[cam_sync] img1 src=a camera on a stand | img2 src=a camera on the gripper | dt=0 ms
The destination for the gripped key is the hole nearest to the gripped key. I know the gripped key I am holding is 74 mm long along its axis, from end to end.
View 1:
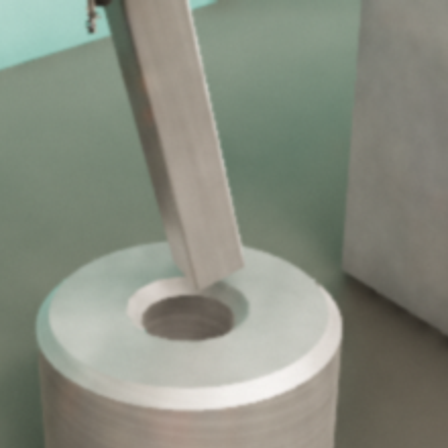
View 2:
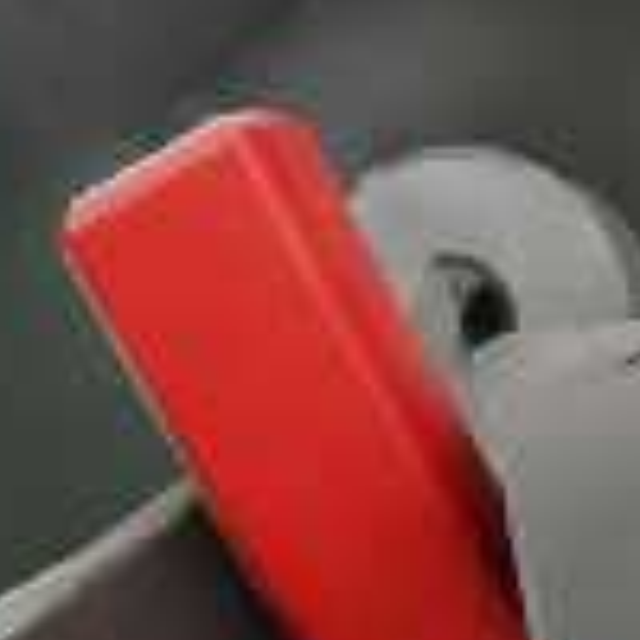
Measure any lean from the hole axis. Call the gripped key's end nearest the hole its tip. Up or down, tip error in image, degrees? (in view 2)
Up 10.4°
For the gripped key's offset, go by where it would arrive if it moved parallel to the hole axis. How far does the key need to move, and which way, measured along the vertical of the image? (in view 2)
3 mm toward the bottom
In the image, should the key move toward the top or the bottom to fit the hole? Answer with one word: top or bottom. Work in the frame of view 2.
bottom
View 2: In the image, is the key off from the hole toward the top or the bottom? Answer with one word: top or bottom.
top
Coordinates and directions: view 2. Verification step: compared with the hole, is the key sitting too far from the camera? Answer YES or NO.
YES
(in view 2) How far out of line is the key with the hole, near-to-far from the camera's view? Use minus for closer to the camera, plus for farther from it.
+2 mm
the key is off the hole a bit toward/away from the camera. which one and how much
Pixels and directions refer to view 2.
away, 2 mm
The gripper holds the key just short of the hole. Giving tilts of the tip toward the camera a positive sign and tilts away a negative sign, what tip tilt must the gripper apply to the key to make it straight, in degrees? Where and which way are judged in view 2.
+16.2°
